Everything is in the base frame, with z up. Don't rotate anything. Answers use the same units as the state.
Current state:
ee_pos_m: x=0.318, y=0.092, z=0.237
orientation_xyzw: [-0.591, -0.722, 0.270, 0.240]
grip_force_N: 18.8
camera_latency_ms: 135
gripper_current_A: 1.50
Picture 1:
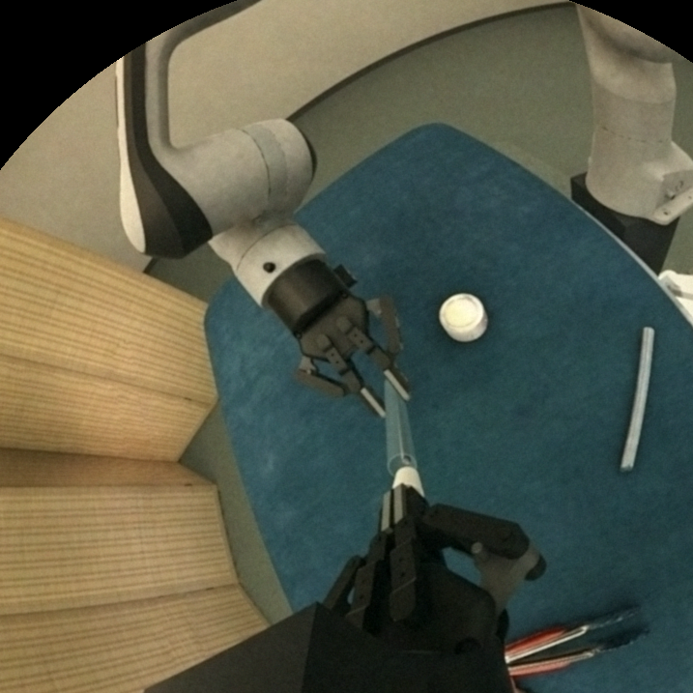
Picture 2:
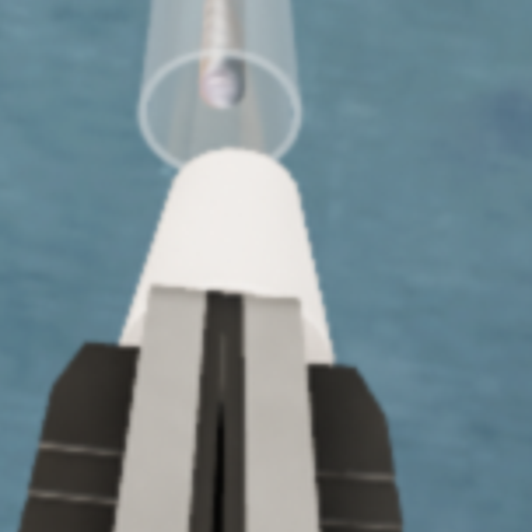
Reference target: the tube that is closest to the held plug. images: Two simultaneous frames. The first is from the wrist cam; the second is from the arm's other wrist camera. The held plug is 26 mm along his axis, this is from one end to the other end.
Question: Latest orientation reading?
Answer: [-0.591, -0.722, 0.270, 0.240]
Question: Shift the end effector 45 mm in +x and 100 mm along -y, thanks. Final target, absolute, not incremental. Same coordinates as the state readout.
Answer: x=0.363, y=-0.008, z=0.237
